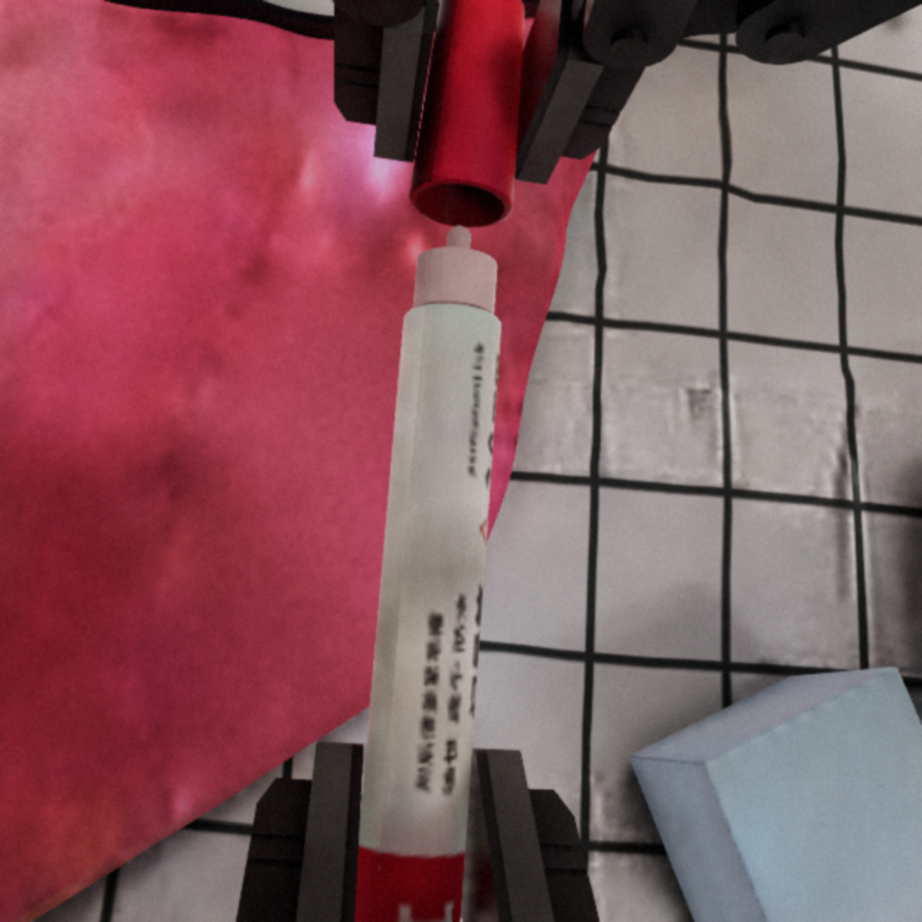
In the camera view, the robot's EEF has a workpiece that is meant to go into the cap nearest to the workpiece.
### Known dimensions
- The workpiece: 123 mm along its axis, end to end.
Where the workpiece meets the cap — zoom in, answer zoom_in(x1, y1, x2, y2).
zoom_in(180, 110, 600, 530)
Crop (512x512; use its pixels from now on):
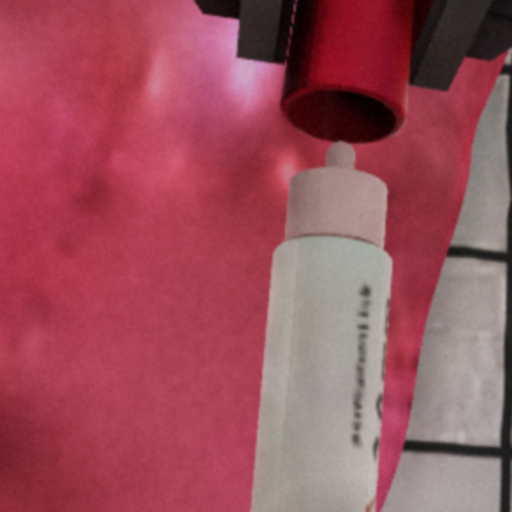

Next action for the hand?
Tilt the workpiece's rear end 2° closer to the camera, pivoting on its leading end. Then guide it straight in.
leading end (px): (342, 142)
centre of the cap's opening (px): (342, 117)
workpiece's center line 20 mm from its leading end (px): (330, 291)
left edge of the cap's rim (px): (288, 110)
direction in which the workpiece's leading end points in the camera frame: [0.07, -0.98, 0.19]
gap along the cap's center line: 3.5 mm
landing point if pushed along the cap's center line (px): (344, 117)
